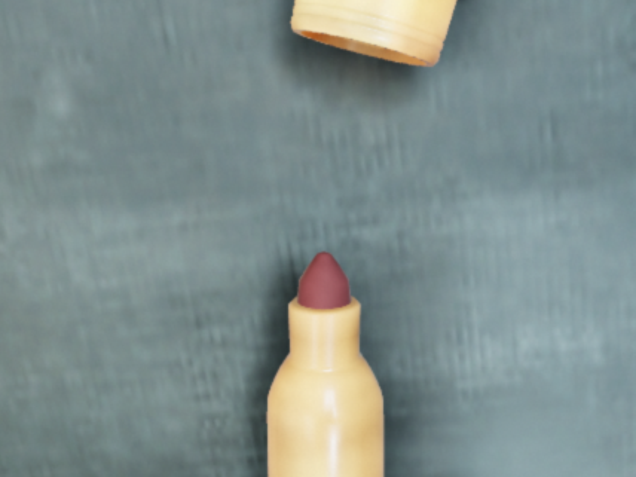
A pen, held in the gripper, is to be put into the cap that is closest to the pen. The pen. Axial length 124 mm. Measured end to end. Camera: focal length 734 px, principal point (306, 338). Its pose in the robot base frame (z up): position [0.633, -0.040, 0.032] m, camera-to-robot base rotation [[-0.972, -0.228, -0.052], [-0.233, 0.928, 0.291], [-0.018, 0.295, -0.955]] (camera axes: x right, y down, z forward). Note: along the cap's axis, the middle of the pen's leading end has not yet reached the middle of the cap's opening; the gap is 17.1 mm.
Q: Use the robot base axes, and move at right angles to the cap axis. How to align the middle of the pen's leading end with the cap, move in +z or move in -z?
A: -z
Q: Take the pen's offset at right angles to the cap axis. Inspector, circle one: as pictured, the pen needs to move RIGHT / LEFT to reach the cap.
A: Left
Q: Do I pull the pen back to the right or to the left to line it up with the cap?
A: left
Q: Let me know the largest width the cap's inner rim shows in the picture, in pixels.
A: 130
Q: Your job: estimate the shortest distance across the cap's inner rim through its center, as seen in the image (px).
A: 11
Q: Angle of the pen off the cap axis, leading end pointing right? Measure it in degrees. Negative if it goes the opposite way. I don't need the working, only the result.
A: -14
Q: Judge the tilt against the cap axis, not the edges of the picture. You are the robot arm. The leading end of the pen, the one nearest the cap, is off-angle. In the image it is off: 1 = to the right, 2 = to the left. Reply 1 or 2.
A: 2
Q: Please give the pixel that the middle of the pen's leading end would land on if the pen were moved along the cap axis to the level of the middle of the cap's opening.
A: (375, 46)
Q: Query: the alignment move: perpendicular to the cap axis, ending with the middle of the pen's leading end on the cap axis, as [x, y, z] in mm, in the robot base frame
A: [0.7, 0.0, -4.8]
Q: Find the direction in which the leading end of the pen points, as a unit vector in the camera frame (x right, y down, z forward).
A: [-0.02, -0.94, -0.35]
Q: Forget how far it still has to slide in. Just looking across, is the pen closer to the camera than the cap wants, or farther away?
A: closer
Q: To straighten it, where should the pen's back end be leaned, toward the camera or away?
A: It should be leaned toward the camera.
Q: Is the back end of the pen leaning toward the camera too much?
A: No
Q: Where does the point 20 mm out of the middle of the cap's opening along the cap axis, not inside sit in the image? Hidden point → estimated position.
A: (309, 269)
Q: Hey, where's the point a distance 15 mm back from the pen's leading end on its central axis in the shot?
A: (325, 406)
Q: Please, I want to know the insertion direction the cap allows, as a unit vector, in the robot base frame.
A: [0.00, -1.00, 0.01]
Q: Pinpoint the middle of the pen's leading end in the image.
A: (323, 251)
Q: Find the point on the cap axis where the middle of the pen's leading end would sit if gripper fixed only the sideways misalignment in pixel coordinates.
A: (316, 239)
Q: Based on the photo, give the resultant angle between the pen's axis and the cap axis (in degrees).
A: 15
